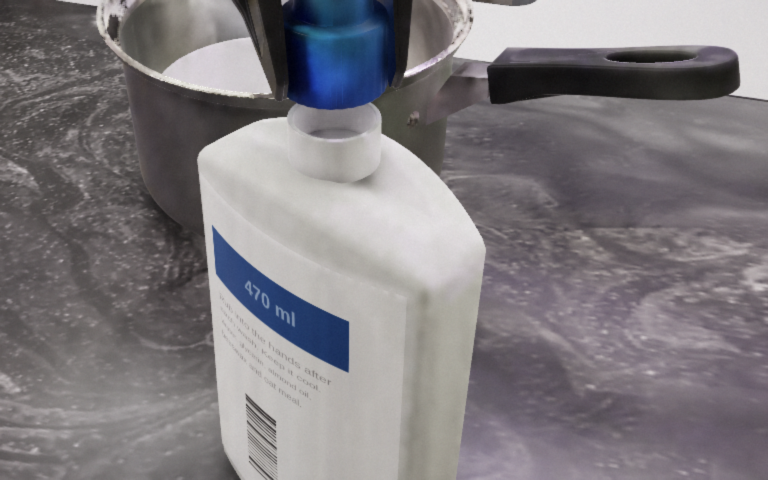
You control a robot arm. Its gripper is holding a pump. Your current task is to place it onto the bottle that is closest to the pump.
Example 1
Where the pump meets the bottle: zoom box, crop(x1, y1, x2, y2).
crop(210, 0, 410, 200)
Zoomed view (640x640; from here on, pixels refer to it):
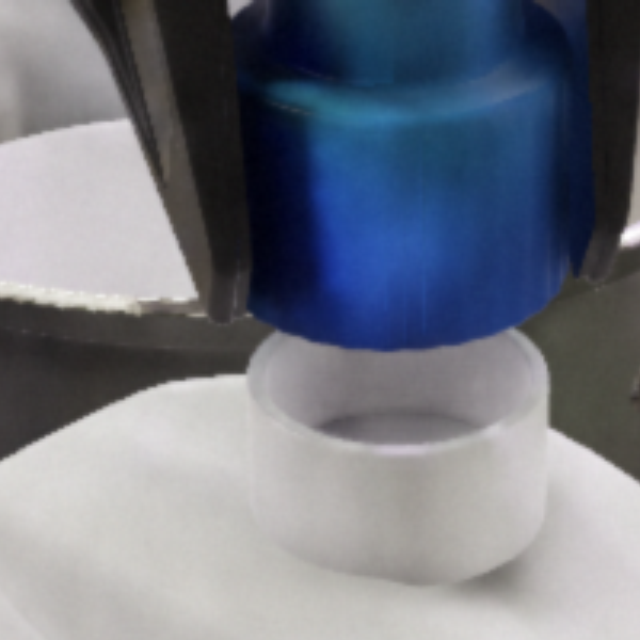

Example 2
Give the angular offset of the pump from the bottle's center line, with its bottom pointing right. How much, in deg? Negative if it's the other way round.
0
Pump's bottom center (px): (394, 269)
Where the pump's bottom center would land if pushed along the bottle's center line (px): (395, 343)
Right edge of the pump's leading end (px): (569, 268)
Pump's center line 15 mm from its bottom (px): (393, 110)
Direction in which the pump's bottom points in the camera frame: [-0.02, 0.80, 0.60]
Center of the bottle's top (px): (397, 372)

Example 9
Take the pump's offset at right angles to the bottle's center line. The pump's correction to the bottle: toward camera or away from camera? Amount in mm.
Toward camera, 5.0 mm.

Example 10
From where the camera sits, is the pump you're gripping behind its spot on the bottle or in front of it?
Behind
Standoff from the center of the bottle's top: 7.4 mm
